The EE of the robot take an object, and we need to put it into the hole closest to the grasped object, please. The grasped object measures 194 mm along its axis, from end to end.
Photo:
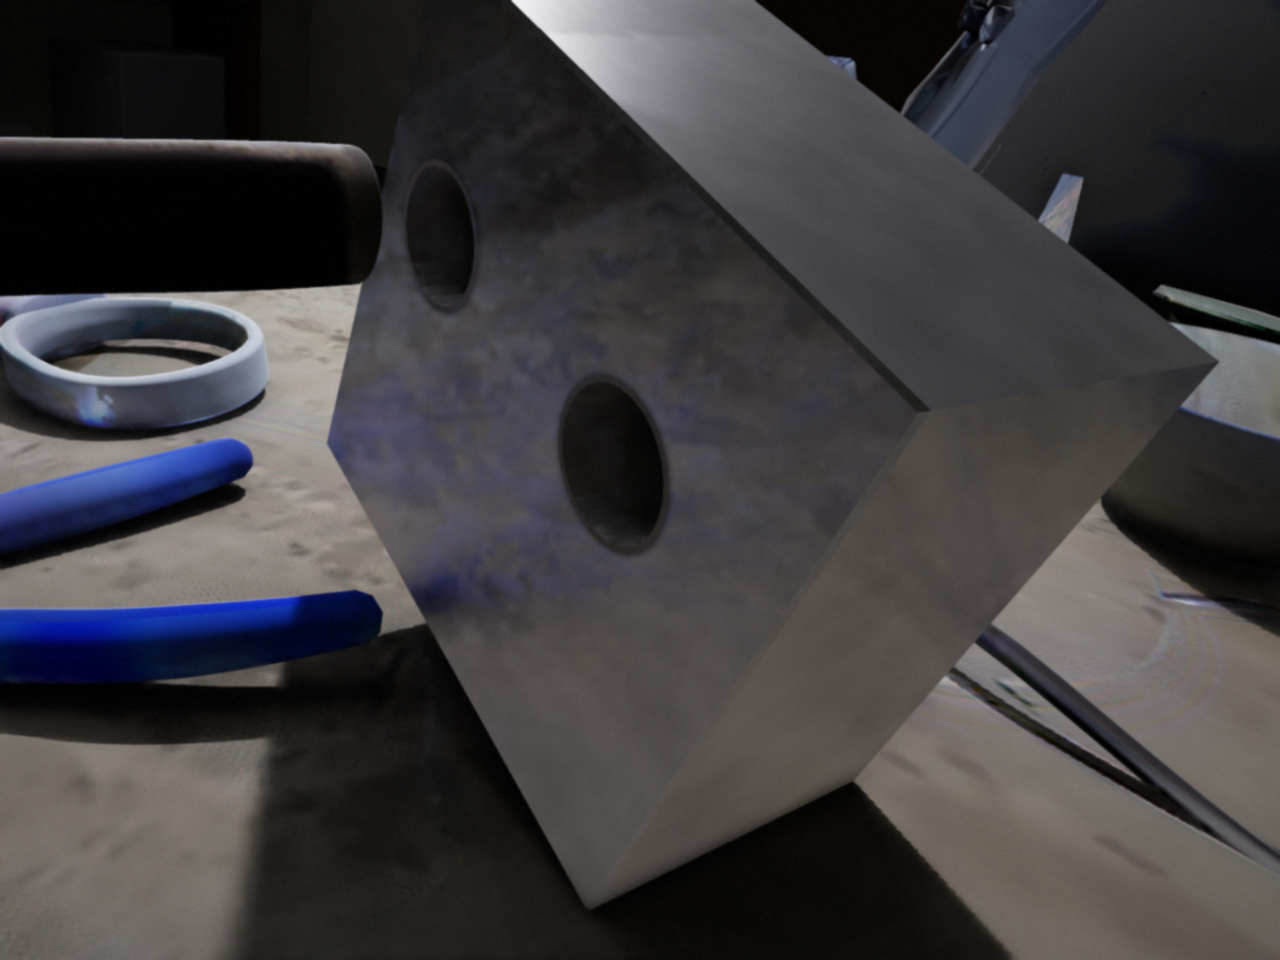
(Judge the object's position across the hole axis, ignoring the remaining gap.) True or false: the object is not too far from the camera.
False
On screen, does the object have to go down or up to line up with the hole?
Down
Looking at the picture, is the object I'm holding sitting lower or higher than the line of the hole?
higher
